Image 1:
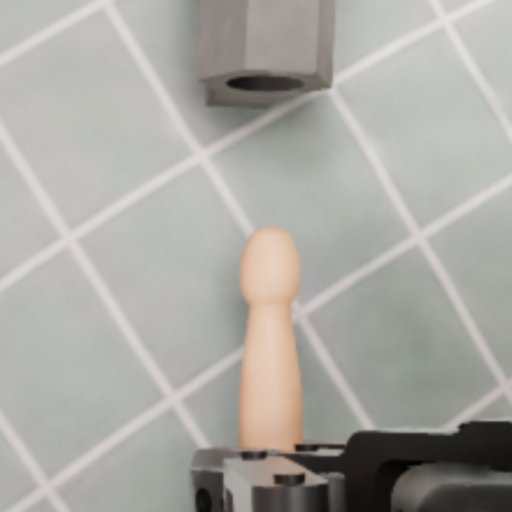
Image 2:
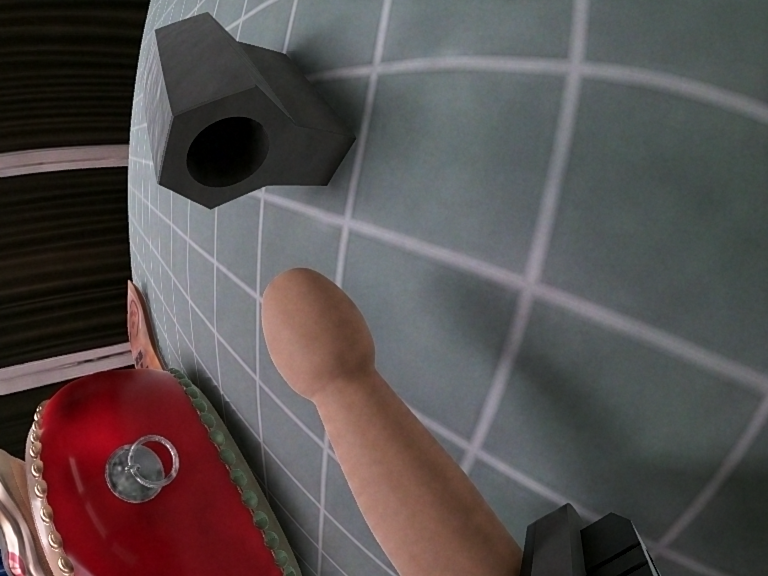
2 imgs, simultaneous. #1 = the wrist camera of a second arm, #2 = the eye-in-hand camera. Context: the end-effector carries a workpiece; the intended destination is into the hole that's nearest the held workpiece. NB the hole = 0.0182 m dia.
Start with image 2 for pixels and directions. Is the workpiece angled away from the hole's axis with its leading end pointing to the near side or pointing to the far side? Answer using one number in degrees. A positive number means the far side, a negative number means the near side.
1

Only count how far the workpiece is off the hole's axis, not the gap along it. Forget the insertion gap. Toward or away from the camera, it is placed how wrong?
Too much toward the camera

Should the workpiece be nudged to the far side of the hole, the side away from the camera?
Yes
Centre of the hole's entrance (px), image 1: (265,83)
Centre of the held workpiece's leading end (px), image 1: (270,226)
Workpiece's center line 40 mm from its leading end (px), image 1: (270,401)
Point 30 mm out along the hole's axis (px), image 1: (261,211)
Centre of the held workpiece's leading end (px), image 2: (285,278)
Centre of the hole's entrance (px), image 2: (228,154)
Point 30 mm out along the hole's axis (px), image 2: (281,265)
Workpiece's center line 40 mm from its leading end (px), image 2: (432,523)
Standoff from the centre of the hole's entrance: 34 mm
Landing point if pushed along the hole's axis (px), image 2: (223,146)
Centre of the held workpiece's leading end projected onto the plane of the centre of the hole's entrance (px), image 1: (274,82)

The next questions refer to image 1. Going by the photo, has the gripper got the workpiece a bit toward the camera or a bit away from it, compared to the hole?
A bit toward the camera, 1 mm.

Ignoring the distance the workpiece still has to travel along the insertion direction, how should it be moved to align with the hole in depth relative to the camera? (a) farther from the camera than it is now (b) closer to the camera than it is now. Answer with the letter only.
a
